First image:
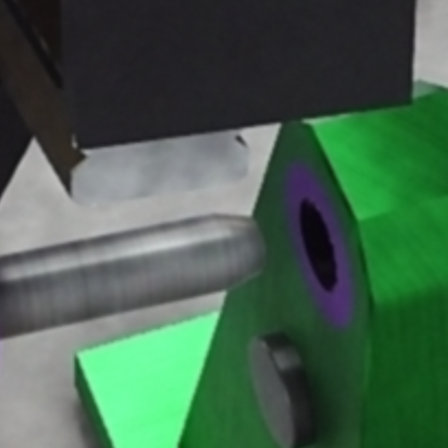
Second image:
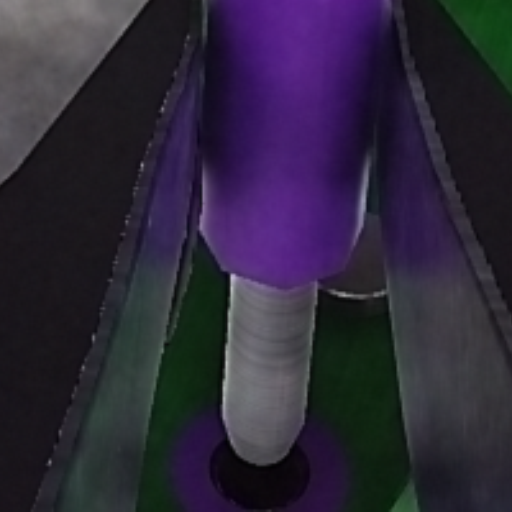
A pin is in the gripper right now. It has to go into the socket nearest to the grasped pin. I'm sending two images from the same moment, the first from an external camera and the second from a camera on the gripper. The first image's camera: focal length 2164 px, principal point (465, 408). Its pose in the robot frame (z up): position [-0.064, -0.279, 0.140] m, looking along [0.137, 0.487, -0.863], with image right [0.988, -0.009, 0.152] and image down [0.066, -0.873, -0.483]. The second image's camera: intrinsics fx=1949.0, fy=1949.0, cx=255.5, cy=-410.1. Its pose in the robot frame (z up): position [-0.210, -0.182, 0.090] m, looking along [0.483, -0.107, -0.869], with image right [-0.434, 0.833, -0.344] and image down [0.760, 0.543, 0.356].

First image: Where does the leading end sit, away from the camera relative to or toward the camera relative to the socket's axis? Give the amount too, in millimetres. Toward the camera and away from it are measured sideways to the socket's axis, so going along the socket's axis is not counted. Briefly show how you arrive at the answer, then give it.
The first image: leading end at (256, 244), socket at (319, 245)
The second image: leading end at (261, 440), socket at (259, 470)
Let g be the gap along the axis, d the offset away from the first image's camera, and s the offset downward in the first image
s ≈ -2.0 mm
In the first image it looks 6.1 mm out along the axis: 0.96 g + 0.28 d = 6.1
In the second image it looks -0.1 mm across the axis (right is positive): 0.73 d - 0.69 s = -0.1
Solving: g = 6.9 mm, d = -2.0 mm
So: Toward, 2.0 mm
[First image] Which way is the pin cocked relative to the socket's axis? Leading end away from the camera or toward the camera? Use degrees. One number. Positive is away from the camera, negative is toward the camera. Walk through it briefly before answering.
If it were straight, the pin would be seen about 75° from end-on
It's seen about 72° from end-on
Its rear end leans 75 - 72 = 3° toward the camera, so its leading end points away from the camera
So: 3
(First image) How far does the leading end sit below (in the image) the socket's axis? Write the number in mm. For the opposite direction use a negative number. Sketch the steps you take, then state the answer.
Leading end at (256, 244), socket at (319, 245)
Gap along the axis ≈ 6.9 mm
Pushed straight in, it lands at (318, 225)
Its miss has a component of 19.4 px up in the image
Scale that way ≈ 9.74 px/mm
Offset = 19.4 / 9.74 = 2.0 mm
So: -2.0
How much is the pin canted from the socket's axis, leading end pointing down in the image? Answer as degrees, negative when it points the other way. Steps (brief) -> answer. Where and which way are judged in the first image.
Leading end at (256, 244)
20 mm back along its center line: (66, 283)
If it were straight, that would be at (68, 301)
The difference has a component of 16.7 px up in the image
At about 10.22 px/mm, that's 16.7 / 10.22 = 1.6 mm
Its rear end leans asin(1.6 / 20) = 5° that way, so its leading end points down in the image
So: 5
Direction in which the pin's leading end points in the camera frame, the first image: [0.89, -0.23, 0.39]
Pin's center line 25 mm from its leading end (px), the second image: (276, 258)
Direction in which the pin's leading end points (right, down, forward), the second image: [-0.06, 0.87, 0.48]
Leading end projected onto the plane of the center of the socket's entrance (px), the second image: (257, 493)
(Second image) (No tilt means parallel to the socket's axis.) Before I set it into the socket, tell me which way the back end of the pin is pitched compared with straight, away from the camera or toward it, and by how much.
Toward the camera by 6°
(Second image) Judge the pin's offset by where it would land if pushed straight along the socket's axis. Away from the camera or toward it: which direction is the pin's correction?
Away from the camera.
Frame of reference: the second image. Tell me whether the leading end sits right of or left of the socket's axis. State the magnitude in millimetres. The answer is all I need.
Left, 0.1 mm
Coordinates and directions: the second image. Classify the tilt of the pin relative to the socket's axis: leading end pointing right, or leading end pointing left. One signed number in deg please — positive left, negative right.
0
